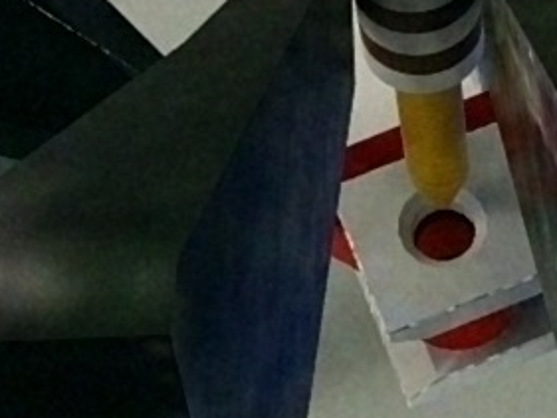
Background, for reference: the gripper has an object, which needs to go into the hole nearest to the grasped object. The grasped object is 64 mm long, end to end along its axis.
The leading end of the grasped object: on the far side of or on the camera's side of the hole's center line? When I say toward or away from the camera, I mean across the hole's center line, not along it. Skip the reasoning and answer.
far side
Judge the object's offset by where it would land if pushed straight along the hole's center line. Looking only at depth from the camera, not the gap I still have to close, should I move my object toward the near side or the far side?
Toward the near side.
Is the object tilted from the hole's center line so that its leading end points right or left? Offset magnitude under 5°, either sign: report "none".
none
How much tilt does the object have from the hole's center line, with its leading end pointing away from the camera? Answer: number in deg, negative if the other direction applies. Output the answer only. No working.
-3
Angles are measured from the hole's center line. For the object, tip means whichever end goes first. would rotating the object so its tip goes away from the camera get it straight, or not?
yes
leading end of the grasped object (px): (441, 197)
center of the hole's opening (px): (441, 225)
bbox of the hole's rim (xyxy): [403, 190, 480, 262]
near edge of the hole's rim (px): (447, 262)
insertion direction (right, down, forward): [0.15, 0.64, 0.76]
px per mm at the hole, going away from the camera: 7.2
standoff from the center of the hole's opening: 2.6 mm
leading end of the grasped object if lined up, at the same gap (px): (440, 217)
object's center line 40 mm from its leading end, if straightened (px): (415, 37)
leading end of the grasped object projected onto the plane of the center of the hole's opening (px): (443, 206)
